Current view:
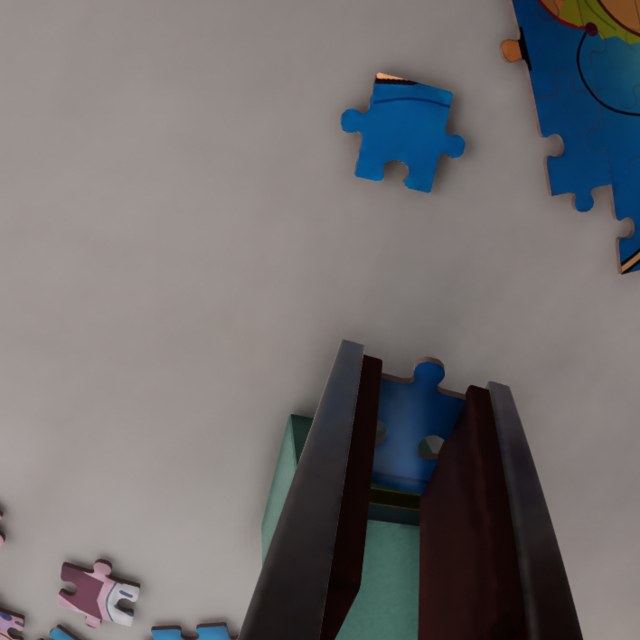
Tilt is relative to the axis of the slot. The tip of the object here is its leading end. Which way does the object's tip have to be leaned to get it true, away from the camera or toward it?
Toward
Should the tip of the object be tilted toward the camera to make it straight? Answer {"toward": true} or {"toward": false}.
{"toward": true}
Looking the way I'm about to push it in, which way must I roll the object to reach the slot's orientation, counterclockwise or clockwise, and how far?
Counterclockwise, 9°.
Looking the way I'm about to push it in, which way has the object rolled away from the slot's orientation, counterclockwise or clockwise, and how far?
Clockwise, 9°.
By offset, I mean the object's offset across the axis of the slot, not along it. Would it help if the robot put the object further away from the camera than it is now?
Yes
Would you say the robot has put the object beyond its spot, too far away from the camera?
No
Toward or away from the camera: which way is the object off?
Toward the camera
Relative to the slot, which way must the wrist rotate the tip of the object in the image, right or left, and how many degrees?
Right, 3 degrees
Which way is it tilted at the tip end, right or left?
left
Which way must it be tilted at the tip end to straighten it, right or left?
right
